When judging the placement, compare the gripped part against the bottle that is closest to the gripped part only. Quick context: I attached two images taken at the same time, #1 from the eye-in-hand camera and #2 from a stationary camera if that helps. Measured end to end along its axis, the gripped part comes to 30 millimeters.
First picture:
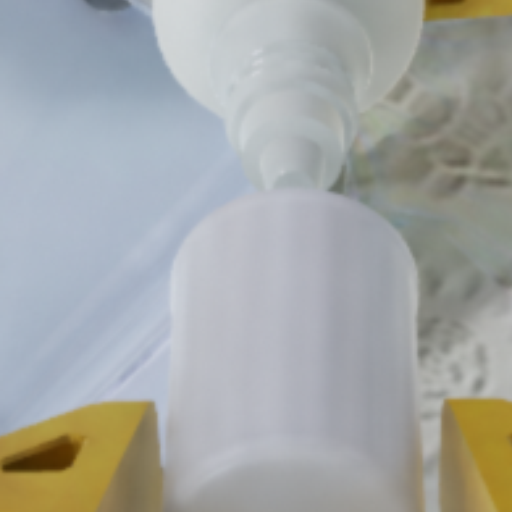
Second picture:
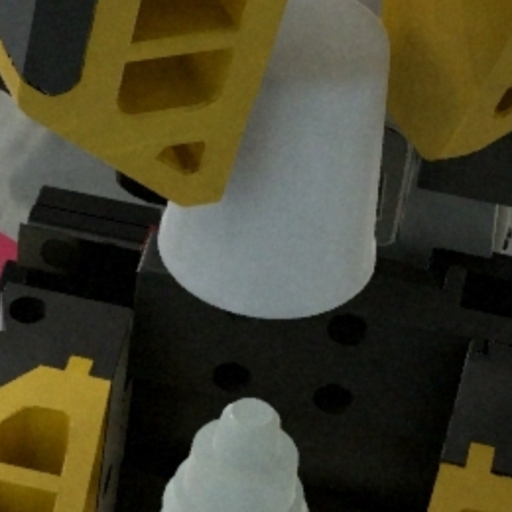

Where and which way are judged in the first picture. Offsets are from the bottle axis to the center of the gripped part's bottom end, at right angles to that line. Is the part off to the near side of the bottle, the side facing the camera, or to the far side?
near

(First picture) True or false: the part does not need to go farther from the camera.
False
